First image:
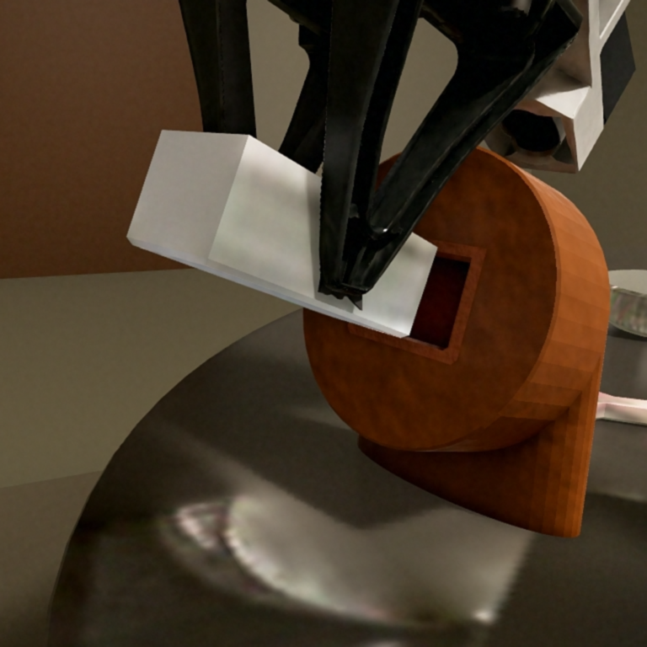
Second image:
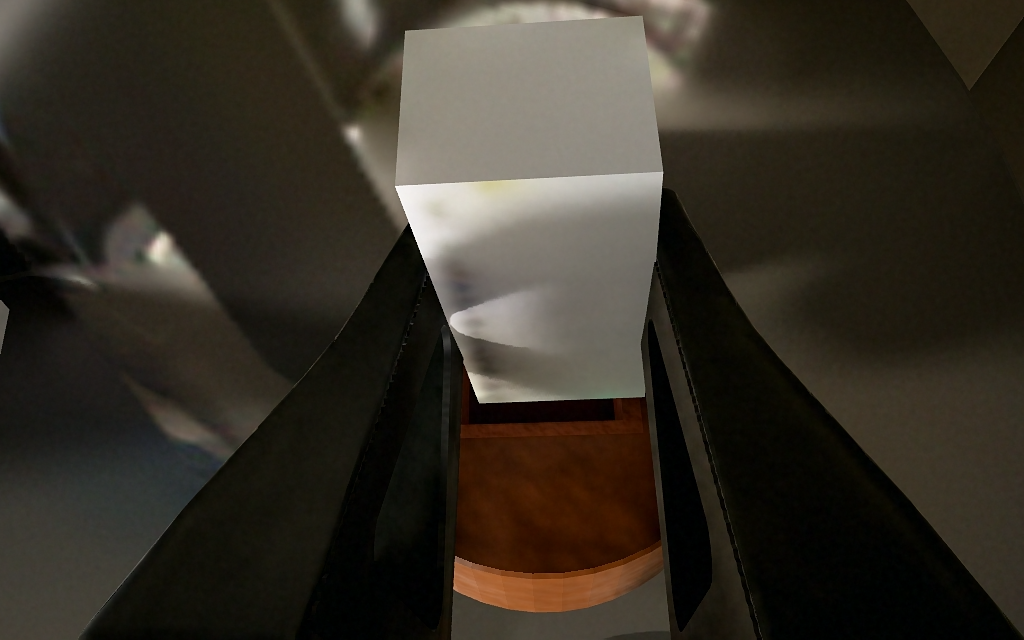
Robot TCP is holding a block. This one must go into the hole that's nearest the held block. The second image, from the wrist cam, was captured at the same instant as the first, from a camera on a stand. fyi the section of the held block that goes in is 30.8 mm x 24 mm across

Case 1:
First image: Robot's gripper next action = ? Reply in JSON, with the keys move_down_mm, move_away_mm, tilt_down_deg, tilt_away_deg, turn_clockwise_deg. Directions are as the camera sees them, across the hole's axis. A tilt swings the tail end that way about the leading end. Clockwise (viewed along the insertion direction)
{"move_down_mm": 0.3, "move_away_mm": -3.6, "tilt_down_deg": 5, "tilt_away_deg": 1, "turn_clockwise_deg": 0}
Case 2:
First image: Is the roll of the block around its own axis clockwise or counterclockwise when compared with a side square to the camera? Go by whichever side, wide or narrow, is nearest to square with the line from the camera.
counterclockwise
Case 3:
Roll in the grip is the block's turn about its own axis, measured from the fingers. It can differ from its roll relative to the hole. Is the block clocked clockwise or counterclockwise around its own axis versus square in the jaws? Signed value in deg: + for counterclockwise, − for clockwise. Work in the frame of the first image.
1
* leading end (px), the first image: (376, 282)
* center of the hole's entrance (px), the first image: (411, 293)
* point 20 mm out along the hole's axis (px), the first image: (363, 279)
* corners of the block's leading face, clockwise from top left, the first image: (348, 231), (437, 247), (407, 339), (321, 313)
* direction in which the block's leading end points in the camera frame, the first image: [0.64, 0.22, 0.73]
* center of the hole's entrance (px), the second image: (540, 366)
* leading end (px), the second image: (558, 340)
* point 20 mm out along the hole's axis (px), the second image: (538, 313)
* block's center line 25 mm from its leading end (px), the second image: (557, 275)
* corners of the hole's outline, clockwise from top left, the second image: (464, 317), (612, 312), (623, 420), (461, 424)
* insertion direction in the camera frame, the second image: [0.04, 0.53, 0.85]
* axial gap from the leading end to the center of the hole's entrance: 10.7 mm
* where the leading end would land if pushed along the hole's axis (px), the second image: (557, 367)
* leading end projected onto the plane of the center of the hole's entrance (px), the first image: (401, 289)
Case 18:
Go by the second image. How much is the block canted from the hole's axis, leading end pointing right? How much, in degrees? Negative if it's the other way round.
1
